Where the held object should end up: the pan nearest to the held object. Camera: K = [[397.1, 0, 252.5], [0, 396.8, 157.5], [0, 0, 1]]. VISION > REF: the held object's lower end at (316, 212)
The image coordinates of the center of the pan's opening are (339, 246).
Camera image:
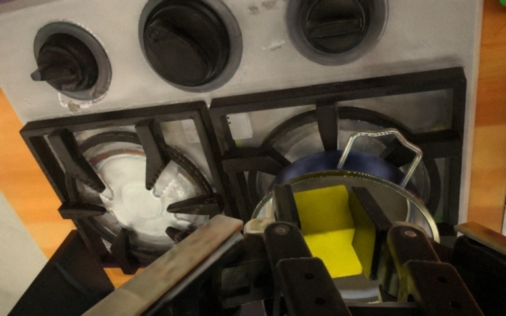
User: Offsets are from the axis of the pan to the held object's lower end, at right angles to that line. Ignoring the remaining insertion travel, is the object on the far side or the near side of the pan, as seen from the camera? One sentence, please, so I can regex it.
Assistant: It is on the near side.
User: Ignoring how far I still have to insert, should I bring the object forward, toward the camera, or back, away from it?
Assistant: I should bring it back.
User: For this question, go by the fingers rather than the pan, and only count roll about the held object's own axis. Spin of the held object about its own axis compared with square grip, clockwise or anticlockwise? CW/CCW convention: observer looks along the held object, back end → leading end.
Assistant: anticlockwise
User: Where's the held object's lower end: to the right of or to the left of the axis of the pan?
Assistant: left
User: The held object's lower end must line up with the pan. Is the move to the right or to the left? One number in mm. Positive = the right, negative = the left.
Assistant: +12.5
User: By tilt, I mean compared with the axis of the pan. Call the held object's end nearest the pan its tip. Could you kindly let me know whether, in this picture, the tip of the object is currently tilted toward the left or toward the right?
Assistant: The tip is tilted toward the left.
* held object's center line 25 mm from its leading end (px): (325, 251)
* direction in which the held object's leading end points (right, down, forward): [-0.01, -0.57, 0.82]
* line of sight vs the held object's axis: 43 degrees
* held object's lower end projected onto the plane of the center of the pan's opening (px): (317, 200)
